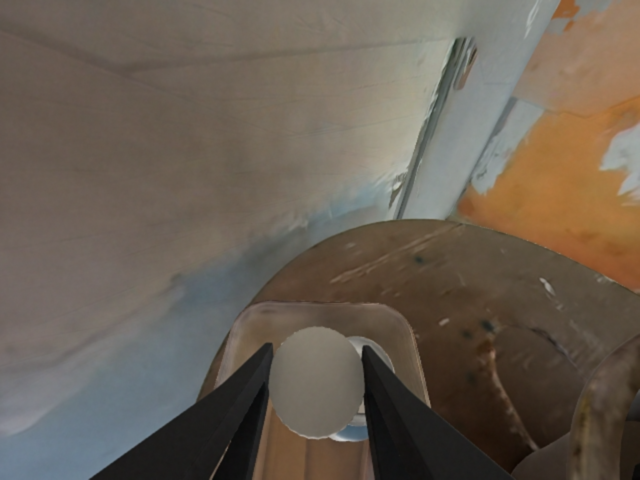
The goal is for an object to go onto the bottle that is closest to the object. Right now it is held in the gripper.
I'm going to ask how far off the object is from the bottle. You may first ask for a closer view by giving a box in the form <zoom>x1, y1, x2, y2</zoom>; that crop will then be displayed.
<zoom>140, 180, 440, 480</zoom>
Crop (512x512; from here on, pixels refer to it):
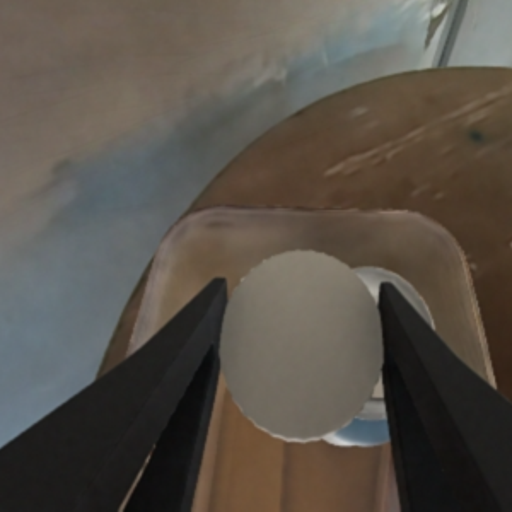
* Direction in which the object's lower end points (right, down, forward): [-0.01, 0.67, 0.74]
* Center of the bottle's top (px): (374,328)
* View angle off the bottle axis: 14.9 degrees
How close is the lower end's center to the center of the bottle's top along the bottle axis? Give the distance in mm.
Unclear from nearly end-on: roughly 0 to 5 mm. A side view would help.
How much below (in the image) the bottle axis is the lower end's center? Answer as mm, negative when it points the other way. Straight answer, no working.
4.1
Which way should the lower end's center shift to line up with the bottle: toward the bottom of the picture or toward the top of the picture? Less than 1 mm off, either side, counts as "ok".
Up
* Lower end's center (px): (301,343)
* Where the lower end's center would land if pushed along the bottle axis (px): (302,344)
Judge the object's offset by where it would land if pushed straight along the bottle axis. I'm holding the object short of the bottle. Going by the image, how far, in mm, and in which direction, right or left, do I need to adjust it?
20.5 mm, right
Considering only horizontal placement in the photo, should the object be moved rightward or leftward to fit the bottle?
It should be moved rightward.
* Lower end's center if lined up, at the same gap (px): (375,326)
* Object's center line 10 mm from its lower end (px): (301,334)
